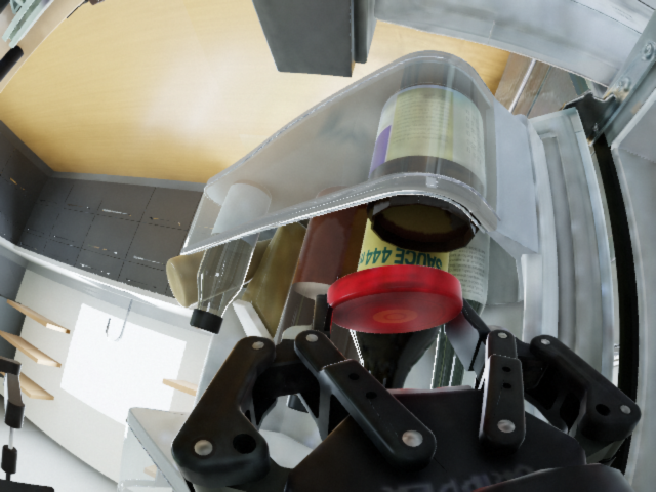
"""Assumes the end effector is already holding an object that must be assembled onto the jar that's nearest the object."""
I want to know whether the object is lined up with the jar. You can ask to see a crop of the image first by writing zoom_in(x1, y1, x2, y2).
zoom_in(200, 90, 490, 380)
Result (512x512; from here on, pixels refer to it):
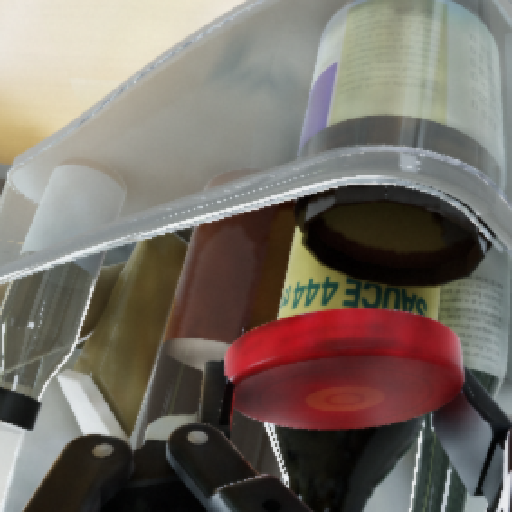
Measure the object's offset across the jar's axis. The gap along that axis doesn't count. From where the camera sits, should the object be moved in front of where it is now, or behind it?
behind
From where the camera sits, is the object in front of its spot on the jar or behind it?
in front
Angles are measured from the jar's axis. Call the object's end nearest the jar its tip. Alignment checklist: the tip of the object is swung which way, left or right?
left
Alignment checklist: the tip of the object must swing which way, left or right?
right
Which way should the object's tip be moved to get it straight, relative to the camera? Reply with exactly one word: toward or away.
toward
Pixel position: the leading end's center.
[343, 360]
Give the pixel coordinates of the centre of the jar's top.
[391, 250]
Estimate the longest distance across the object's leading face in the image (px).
236
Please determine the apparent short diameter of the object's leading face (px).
90
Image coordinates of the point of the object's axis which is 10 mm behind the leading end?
[344, 395]
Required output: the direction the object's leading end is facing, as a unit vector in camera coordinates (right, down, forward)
[0.03, -0.86, 0.50]
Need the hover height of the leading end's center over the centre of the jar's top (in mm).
38.9
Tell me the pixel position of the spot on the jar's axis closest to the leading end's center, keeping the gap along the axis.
[375, 373]
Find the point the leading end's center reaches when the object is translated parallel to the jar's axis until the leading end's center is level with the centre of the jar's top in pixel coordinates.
[361, 233]
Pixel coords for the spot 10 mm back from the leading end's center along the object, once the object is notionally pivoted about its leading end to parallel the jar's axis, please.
[337, 396]
